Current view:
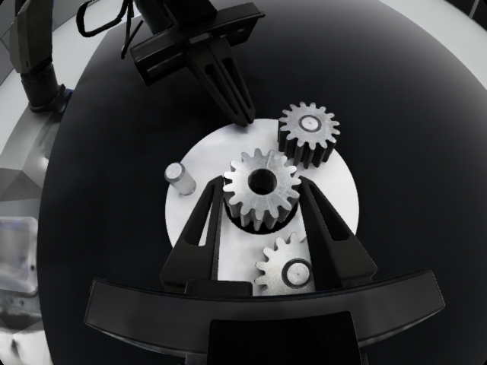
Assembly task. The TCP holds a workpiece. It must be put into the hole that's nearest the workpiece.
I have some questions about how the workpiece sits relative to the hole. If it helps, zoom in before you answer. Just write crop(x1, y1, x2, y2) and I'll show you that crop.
crop(190, 120, 330, 260)
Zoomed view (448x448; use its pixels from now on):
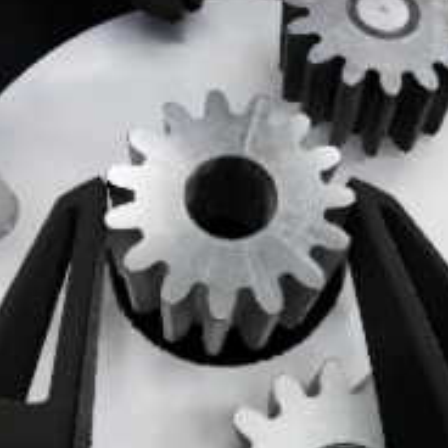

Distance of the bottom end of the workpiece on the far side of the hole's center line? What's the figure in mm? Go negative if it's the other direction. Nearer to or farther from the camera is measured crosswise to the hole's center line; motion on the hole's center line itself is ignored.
-2.3

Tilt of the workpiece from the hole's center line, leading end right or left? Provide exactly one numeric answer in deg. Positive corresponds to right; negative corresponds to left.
-5

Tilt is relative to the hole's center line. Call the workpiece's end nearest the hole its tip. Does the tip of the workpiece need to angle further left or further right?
Further right

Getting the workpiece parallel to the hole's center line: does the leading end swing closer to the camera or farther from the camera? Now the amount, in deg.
0°

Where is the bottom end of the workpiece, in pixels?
x=222, y=251

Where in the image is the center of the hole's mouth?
x=226, y=246

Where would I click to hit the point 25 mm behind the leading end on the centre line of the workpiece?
x=230, y=199

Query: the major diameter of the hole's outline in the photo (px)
238 px

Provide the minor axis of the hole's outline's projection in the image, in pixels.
223 px

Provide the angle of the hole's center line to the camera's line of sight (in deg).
20°

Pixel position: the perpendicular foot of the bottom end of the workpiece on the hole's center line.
x=226, y=239

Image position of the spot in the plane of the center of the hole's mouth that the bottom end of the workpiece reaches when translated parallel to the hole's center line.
x=222, y=257
